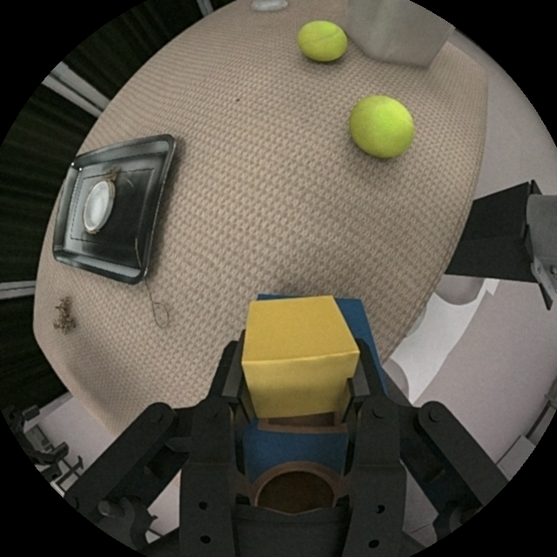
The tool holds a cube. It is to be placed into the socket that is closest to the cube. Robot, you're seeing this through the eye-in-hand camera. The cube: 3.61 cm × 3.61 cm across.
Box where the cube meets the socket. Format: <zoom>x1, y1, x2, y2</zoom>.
<zoom>210, 300, 390, 480</zoom>
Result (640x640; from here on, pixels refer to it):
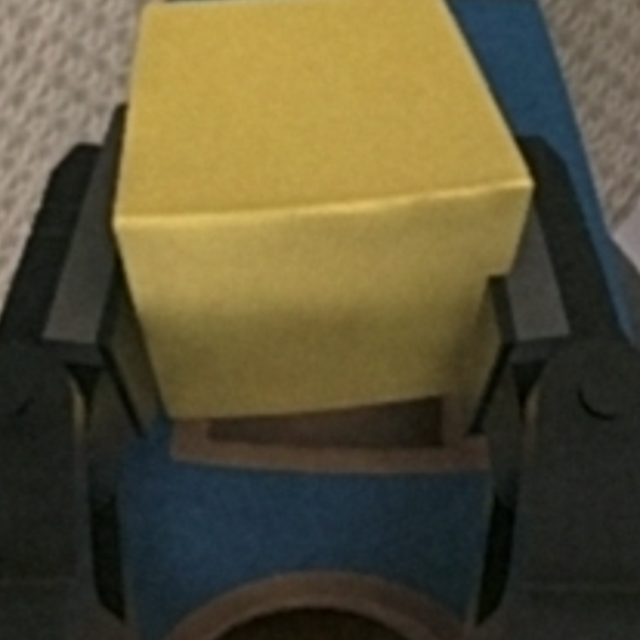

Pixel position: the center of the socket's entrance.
x=339, y=334

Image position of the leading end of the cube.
x=308, y=294

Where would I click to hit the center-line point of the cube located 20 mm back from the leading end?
x=308, y=191

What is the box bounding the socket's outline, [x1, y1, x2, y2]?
[199, 226, 469, 447]

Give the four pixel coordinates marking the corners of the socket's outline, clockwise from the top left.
x=227, y=226, x=452, y=236, x=469, y=447, x=199, y=439

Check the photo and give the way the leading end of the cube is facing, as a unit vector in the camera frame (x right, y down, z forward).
[0.06, 0.90, 0.43]

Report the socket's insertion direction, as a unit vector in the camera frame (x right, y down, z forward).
[0.00, 0.84, 0.55]

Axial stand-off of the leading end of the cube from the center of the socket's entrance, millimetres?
15.0 mm

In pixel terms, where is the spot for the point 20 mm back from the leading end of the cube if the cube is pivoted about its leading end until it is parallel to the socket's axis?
x=321, y=210

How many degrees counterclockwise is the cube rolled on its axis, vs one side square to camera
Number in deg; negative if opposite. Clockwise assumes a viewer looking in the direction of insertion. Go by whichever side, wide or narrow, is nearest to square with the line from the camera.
6

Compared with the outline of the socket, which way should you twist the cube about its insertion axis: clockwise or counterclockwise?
Twist it clockwise.

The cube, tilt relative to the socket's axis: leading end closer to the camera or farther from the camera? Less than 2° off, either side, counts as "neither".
Closer

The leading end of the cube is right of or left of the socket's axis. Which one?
Left

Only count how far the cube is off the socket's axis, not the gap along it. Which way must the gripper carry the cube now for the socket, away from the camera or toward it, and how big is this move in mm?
Away from the camera, 2.3 mm.

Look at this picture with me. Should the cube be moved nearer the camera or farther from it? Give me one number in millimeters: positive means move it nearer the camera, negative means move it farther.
-2.3 mm

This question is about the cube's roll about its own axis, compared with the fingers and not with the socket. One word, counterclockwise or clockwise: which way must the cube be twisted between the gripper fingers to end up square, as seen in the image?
clockwise

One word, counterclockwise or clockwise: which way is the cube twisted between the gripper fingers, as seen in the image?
counterclockwise

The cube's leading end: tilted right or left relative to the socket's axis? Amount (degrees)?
5° right

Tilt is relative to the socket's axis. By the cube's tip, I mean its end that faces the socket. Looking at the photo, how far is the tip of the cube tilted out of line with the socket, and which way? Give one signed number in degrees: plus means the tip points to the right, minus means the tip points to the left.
5°
